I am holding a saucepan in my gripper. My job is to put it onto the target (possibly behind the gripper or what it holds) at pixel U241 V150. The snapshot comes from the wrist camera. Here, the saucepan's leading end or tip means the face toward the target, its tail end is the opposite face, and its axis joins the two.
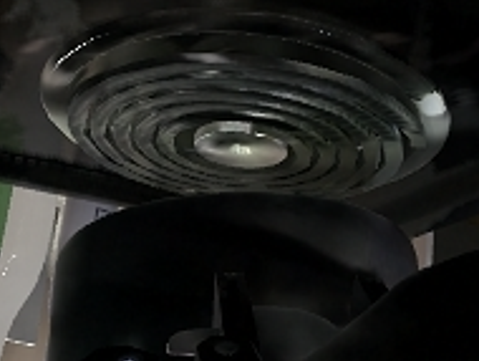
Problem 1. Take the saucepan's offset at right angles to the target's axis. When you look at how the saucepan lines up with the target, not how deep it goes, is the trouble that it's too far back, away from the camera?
Yes
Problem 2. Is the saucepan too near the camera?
No
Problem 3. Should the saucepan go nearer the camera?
Yes
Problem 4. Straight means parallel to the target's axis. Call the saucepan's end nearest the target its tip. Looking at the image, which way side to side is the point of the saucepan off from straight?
Left
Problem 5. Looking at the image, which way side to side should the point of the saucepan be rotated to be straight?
Right
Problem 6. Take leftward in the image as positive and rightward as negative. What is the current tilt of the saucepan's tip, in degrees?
7°
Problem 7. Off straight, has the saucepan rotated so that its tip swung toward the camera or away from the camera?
Away from the camera
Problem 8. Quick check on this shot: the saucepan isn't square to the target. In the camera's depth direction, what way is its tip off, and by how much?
Away from the camera, 6°
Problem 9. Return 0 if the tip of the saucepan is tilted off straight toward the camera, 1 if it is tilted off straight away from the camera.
1
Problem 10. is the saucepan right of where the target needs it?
yes
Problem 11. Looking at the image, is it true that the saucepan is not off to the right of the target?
No
